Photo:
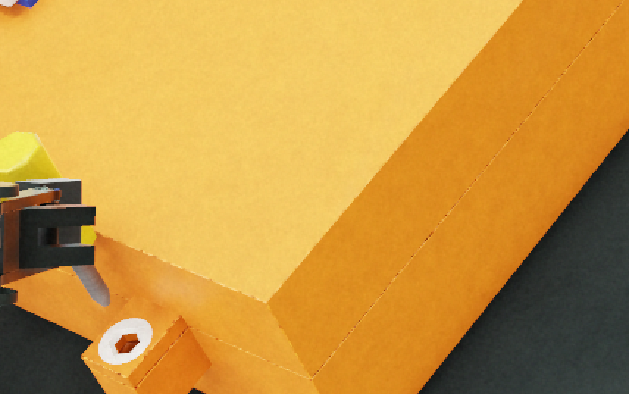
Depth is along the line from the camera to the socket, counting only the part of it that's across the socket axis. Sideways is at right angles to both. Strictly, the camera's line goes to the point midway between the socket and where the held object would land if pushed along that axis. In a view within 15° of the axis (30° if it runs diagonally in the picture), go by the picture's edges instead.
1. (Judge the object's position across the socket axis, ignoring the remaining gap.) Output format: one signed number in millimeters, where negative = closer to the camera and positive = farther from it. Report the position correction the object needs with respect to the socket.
-7.8
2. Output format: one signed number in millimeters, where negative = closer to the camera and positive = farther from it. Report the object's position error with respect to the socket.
7.8
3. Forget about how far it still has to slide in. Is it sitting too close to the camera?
No
